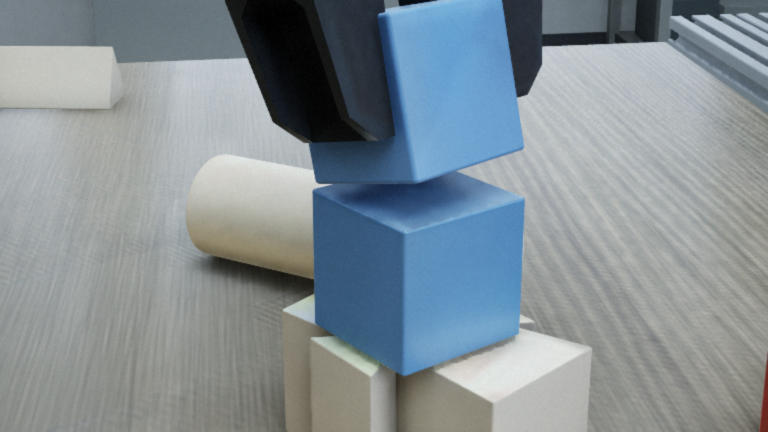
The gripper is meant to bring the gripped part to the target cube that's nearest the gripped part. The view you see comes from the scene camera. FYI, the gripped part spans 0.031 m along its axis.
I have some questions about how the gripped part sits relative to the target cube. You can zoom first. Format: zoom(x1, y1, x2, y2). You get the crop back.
zoom(270, 0, 670, 400)
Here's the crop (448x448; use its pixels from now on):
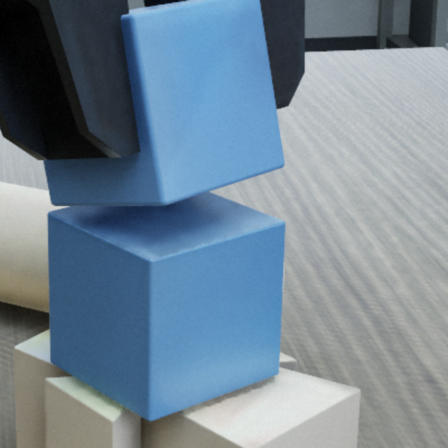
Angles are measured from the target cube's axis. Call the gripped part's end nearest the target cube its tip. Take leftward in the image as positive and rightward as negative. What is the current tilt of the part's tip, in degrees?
-9.4°
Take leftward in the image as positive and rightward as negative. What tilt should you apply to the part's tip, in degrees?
9.4°
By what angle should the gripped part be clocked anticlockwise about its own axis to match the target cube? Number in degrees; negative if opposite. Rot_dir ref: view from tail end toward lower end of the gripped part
-6.1
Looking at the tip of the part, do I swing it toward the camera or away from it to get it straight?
Away
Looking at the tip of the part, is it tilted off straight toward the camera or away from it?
Toward
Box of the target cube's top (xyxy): [44, 177, 288, 259]
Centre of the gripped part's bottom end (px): [168, 186]
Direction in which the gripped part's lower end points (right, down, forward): [0.17, 0.97, 0.17]
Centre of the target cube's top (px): [165, 215]
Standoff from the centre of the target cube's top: 5 mm
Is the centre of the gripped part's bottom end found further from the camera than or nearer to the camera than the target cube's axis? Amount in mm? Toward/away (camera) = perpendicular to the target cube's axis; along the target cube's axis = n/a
0 mm
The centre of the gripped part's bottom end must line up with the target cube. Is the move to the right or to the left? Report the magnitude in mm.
0 mm
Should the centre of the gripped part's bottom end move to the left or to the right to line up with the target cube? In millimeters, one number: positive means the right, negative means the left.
0
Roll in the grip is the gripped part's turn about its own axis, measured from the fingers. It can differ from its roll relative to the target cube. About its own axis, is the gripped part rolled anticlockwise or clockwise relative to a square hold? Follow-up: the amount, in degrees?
Anticlockwise, 1.2 degrees
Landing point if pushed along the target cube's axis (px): [168, 214]
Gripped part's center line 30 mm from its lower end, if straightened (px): [167, 16]
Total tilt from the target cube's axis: 13.7 degrees
